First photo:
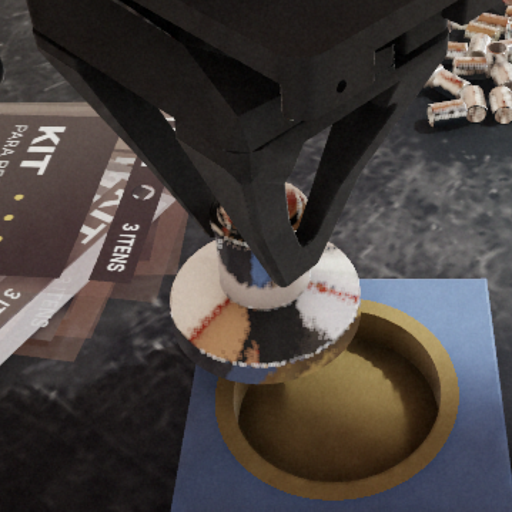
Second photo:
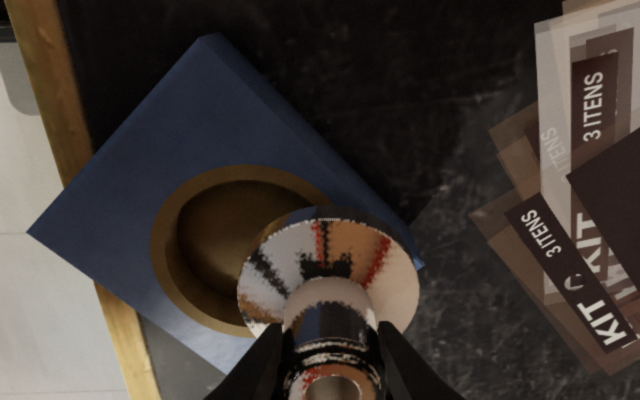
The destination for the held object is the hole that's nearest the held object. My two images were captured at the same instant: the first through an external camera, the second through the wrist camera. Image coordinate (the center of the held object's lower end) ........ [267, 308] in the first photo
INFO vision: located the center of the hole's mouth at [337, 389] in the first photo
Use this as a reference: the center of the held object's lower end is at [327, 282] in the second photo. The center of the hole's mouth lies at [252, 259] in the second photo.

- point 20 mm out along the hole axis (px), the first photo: [335, 347]
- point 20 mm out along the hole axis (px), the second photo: [244, 293]
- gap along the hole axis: 17.7 mm

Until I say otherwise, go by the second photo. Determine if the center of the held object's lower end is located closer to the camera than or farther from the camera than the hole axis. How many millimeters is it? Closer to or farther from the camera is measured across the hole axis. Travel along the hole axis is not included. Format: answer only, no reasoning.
closer, 5.3 mm

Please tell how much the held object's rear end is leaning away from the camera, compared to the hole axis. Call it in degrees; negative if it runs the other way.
2
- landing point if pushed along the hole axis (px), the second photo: [326, 254]
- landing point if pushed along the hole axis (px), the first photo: [271, 345]
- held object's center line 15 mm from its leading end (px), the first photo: [264, 274]

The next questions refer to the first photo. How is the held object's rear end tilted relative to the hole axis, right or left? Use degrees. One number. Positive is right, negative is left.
2

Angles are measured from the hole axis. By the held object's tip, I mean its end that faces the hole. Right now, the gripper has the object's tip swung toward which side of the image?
Left
